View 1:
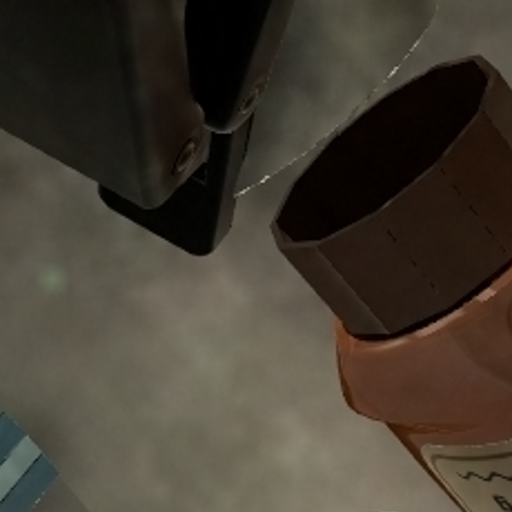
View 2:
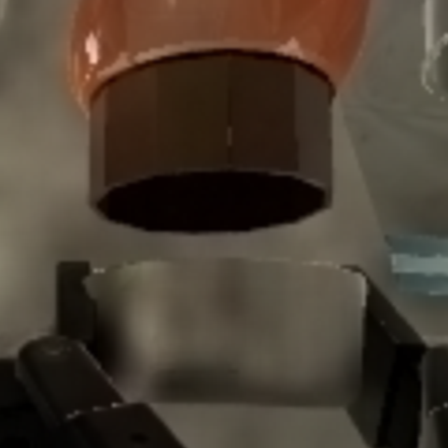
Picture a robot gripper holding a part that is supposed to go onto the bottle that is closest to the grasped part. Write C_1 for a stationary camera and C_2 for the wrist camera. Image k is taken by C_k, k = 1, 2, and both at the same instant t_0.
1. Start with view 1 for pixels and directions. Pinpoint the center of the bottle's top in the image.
(379, 149)
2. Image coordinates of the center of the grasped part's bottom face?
(309, 93)
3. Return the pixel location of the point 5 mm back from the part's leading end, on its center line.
(289, 69)
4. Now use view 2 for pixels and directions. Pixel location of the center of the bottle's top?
(207, 206)
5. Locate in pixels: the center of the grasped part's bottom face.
(218, 283)
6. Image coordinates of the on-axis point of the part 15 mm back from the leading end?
(218, 358)
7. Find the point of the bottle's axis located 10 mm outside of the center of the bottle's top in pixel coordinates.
(207, 255)
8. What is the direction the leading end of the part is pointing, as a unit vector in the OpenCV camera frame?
[0.04, -0.99, 0.14]
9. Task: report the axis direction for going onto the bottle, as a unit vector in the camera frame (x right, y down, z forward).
[0.03, -0.99, 0.15]
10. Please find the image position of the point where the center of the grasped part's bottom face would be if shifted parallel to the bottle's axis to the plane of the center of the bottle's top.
(218, 209)
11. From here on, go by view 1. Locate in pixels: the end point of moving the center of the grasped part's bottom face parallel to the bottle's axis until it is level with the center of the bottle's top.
(364, 162)
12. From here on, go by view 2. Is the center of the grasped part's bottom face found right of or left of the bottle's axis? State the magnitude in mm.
2.2 mm right
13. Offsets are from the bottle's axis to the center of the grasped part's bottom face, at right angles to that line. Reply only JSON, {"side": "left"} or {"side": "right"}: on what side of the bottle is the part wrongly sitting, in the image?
{"side": "right"}
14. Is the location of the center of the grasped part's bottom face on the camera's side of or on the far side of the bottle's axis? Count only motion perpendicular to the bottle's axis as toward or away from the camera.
Far side
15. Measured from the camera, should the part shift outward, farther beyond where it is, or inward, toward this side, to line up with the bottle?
Inward
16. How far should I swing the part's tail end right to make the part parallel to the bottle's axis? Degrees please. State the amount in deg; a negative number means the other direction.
1
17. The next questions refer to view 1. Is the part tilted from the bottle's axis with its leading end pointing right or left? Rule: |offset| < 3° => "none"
none
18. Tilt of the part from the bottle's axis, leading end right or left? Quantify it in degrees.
0°
